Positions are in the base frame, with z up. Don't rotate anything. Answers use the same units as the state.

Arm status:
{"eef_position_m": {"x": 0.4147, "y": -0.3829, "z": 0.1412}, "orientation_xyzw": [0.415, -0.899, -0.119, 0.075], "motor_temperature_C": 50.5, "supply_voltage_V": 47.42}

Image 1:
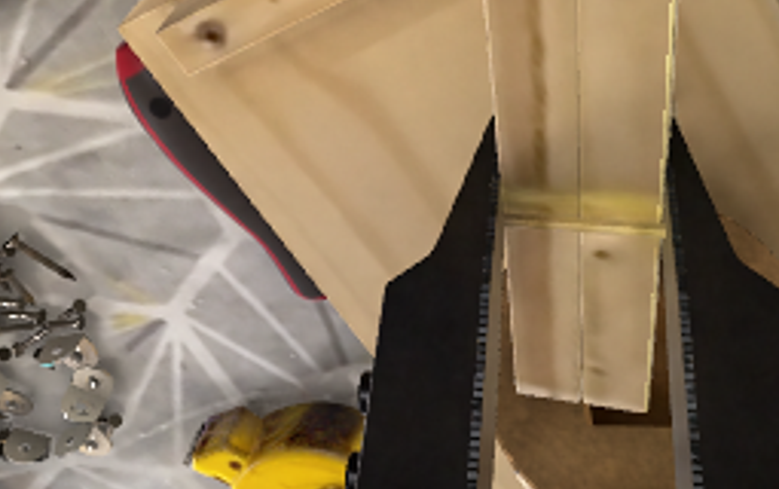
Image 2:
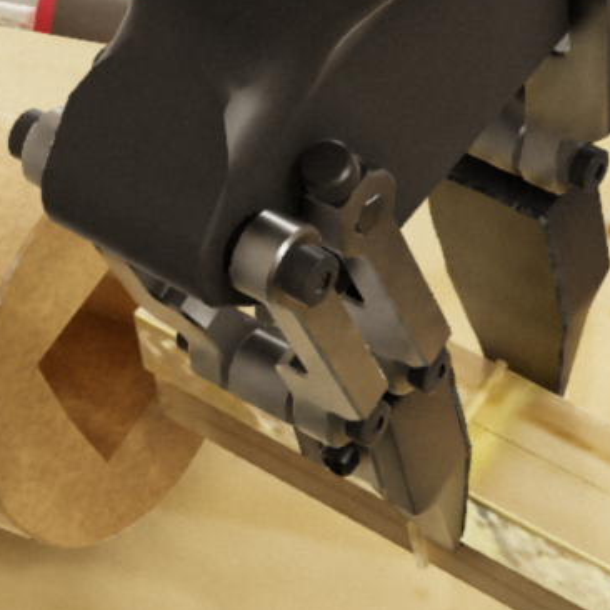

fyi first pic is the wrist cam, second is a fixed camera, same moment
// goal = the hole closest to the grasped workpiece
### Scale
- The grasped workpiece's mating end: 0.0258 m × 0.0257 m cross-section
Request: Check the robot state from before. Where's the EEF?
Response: {"x": 0.4147, "y": -0.3829, "z": 0.1412}
